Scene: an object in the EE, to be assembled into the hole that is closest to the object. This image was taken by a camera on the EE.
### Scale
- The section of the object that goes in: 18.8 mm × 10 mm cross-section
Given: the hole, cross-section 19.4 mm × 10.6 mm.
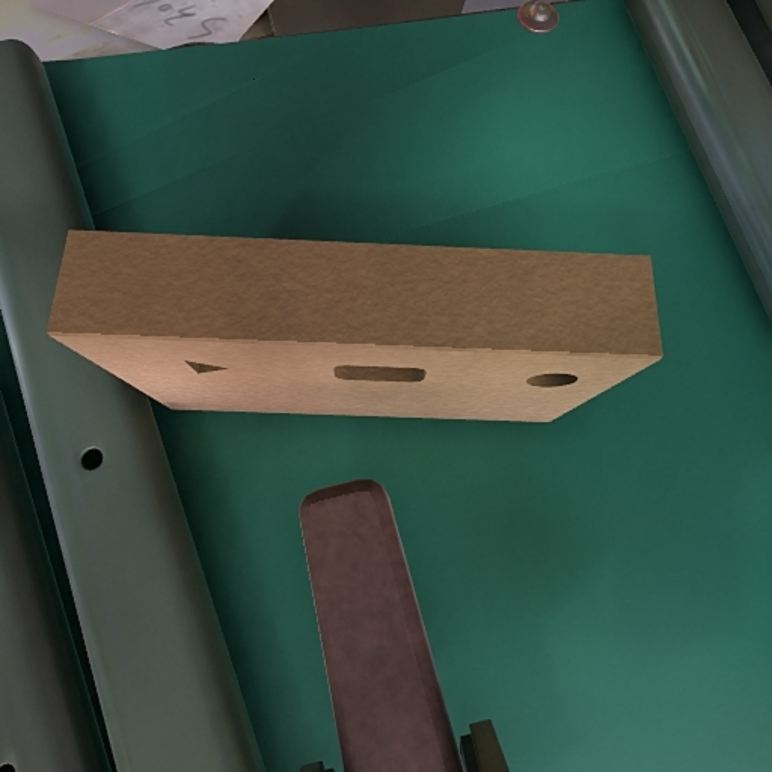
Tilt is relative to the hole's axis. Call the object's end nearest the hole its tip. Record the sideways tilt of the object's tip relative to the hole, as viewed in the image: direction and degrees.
Left, 15°
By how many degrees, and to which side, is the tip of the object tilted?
15° to the left
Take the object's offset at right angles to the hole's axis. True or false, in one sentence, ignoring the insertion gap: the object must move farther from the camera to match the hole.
False, it must not move farther from the camera.
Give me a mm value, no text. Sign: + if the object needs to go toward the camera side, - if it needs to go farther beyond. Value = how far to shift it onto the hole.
4.6
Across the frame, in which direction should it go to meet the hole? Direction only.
right
